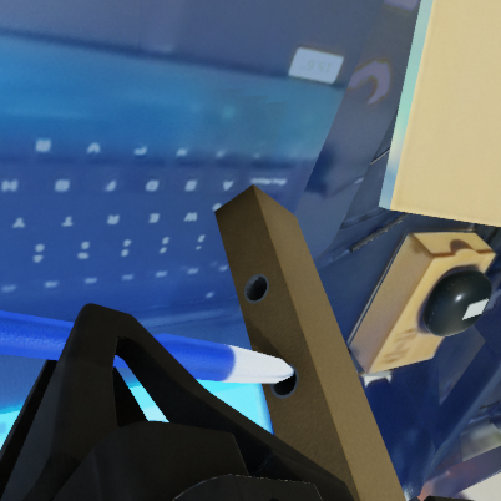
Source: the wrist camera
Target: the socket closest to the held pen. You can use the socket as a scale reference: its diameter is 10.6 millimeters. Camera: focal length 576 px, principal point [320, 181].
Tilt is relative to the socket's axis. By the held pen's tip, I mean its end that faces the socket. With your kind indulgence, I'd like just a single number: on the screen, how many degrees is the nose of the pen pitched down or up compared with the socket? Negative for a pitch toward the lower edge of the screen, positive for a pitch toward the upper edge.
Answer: +7°
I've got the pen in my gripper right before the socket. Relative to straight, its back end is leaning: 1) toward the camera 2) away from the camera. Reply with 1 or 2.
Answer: 2
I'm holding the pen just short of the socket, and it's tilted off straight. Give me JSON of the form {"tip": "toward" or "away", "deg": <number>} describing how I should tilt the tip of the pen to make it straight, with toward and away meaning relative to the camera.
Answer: {"tip": "away", "deg": 4}
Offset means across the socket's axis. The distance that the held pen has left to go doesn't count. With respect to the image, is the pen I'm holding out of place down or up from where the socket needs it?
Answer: up
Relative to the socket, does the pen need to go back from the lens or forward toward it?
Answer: Back from the lens, 2.1 mm.
